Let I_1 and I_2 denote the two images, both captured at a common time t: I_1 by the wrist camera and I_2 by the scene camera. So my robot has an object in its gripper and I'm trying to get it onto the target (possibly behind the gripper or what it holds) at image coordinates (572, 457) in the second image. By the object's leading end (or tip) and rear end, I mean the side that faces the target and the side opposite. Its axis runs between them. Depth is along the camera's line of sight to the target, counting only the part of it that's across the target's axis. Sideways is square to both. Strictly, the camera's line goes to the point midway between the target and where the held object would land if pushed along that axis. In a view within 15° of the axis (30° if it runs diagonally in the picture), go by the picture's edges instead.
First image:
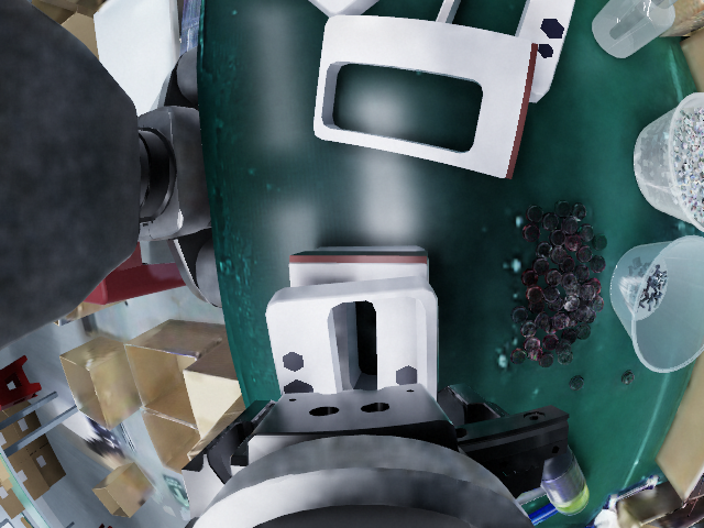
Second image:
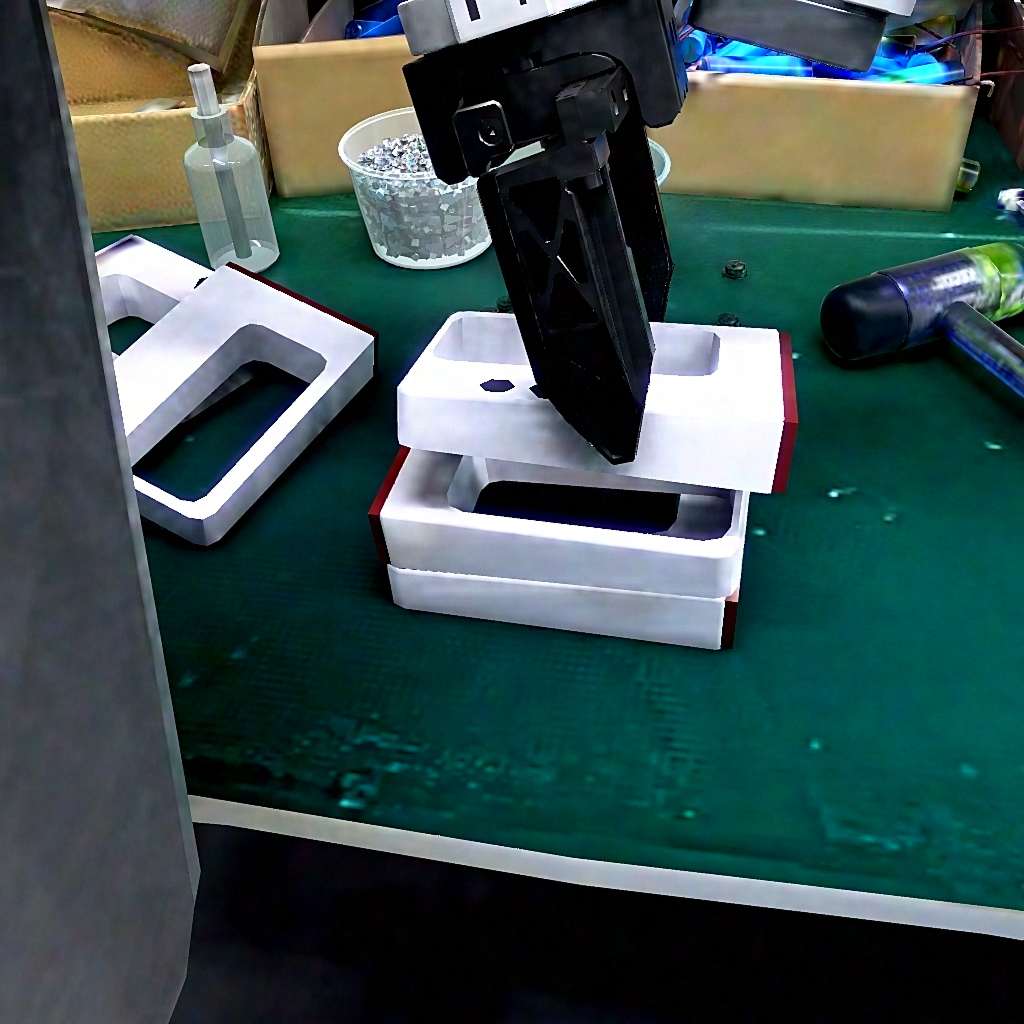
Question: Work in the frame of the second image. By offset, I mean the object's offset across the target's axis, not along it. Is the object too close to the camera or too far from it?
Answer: Too far

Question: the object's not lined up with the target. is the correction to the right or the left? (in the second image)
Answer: to the left

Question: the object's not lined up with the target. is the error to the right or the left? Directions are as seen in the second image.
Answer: to the right

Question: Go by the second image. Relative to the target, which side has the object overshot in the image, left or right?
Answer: Right

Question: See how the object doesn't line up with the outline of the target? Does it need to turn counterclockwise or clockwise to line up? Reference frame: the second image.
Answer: clockwise

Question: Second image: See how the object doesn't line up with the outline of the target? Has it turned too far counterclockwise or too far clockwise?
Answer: counterclockwise

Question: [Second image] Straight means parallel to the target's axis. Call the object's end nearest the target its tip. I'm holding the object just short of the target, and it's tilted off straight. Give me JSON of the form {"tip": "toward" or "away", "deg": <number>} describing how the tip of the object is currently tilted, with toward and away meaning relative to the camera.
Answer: {"tip": "toward", "deg": 13.0}

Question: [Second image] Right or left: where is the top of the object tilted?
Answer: right
